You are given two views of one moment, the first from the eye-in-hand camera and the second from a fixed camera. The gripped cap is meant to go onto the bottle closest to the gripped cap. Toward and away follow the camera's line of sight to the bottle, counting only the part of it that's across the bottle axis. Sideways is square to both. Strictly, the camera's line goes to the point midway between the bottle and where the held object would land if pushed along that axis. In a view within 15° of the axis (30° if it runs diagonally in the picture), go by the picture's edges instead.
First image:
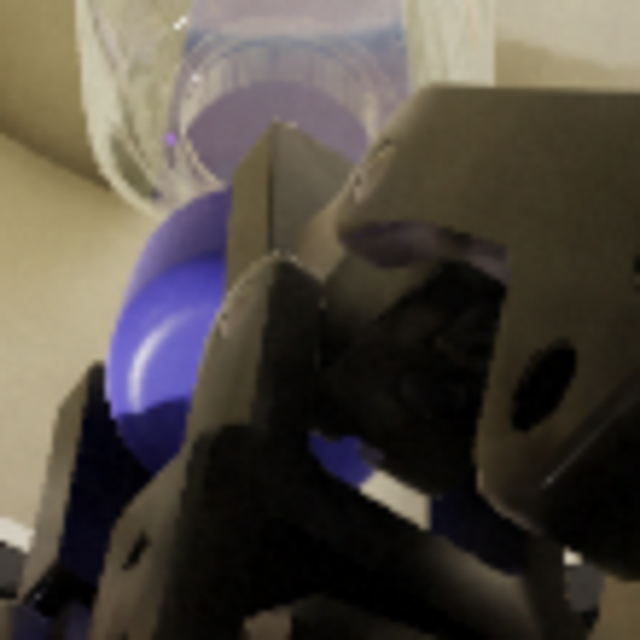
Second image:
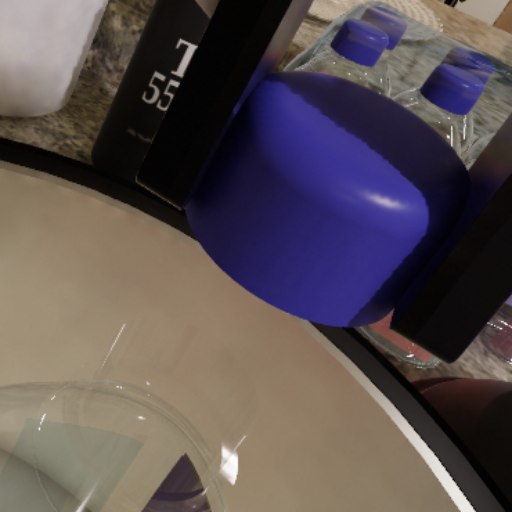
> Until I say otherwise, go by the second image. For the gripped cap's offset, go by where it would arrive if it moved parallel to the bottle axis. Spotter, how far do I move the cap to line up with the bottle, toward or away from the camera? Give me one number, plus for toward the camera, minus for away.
+1.4 mm
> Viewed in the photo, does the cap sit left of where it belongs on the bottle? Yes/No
No
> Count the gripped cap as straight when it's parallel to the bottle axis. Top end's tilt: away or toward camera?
toward
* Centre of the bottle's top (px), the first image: x=275, y=175
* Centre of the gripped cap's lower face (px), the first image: x=270, y=312
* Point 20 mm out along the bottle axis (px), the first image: x=271, y=250
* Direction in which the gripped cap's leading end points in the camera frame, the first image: [0.20, -0.35, 0.91]
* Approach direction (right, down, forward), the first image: [0.12, -0.39, 0.91]
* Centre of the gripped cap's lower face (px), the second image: x=288, y=239
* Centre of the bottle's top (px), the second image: x=184, y=375
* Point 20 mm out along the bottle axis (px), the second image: x=241, y=288
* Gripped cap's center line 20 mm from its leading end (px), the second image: x=366, y=126
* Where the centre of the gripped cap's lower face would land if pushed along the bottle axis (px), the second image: x=197, y=377
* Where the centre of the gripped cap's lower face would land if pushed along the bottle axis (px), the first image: x=276, y=192
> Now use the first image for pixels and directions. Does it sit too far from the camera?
Yes.
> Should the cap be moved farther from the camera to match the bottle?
No
